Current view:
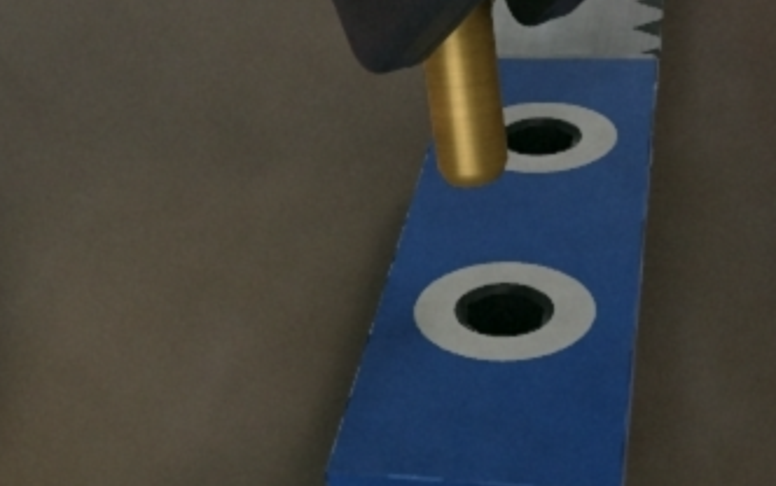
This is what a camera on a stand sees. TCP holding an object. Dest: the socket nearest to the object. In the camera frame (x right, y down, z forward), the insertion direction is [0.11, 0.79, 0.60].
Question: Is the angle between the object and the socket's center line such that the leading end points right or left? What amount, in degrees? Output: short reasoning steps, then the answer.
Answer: Leading end at (475, 179)
10 mm back along its center line: (464, 93)
If it were straight, that would be at (474, 98)
The difference has a component of 9.9 px left
At about 9.14 px/mm, that's 9.9 / 9.14 = 1.1 mm
Its upper end leans asin(1.1 / 10) = 6° that way, so its leading end points right
Answer: Right, 6 degrees

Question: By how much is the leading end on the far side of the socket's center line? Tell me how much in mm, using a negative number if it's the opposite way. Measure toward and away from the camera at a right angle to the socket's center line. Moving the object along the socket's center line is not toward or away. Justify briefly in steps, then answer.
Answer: Leading end at (475, 179), socket at (503, 309)
Gap along the axis ≈ 15.2 mm
Pushed straight in, it lands at (476, 291)
Its miss has a component of 18.7 px to the far side
Scale that way ≈ 4.6 px/mm
Offset = 18.7 / 4.6 = 4.1 mm
Answer: 4.1

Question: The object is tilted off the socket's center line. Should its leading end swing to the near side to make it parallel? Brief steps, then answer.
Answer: Leading end at (475, 179)
10 mm back along its center line: (464, 93)
If it were straight, that would be at (474, 98)
The difference has a component of 7.3 px to the far side
At about 3.99 px/mm, that's 7.3 / 3.99 = 1.8 mm
Its upper end leans asin(1.8 / 10) = 10° that way, so its leading end points to the near side
Answer: No

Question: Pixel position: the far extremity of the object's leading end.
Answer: (475, 169)

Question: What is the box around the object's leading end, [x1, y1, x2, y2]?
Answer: [442, 168, 508, 190]

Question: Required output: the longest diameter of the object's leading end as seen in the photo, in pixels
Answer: 66 px

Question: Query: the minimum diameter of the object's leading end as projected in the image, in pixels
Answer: 20 px

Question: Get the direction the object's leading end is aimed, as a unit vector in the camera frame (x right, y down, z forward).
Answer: [0.19, 0.89, 0.42]

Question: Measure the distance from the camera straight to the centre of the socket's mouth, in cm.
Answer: 18.3 cm
